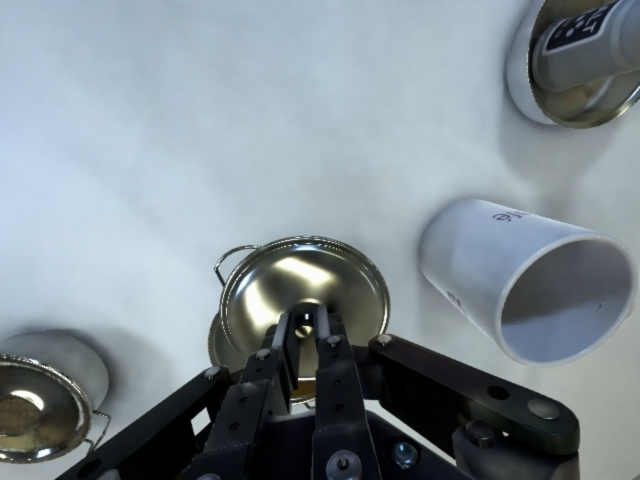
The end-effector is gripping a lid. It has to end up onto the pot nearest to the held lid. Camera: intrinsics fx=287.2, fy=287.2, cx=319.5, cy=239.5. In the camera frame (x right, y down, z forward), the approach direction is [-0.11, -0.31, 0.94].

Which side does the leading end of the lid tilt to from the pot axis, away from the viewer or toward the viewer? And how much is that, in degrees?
2° toward
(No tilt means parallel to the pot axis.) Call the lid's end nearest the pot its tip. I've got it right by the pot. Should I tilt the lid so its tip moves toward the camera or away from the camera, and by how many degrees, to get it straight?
Tip away from the camera, 2°
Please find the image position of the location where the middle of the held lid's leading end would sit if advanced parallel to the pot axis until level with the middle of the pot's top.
(305, 310)
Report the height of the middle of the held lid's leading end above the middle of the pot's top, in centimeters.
0.53
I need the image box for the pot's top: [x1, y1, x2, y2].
[207, 275, 364, 406]
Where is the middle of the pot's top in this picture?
(288, 345)
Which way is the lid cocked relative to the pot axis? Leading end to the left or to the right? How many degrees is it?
3° right
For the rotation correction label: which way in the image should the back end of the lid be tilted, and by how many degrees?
Right, 3°
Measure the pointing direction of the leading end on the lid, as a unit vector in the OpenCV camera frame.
[-0.06, -0.34, 0.94]
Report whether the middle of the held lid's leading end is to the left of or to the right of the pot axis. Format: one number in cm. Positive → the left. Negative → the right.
-1.15
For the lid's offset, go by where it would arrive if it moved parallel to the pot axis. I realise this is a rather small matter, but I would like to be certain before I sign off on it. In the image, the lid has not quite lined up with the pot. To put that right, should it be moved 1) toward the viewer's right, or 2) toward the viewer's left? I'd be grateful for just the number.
2
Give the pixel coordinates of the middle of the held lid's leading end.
(306, 315)
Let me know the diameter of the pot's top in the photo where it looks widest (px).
158
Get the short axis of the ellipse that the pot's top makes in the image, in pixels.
130
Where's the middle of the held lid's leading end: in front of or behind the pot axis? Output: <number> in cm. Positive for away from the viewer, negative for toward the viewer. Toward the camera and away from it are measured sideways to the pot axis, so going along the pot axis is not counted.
-2.36
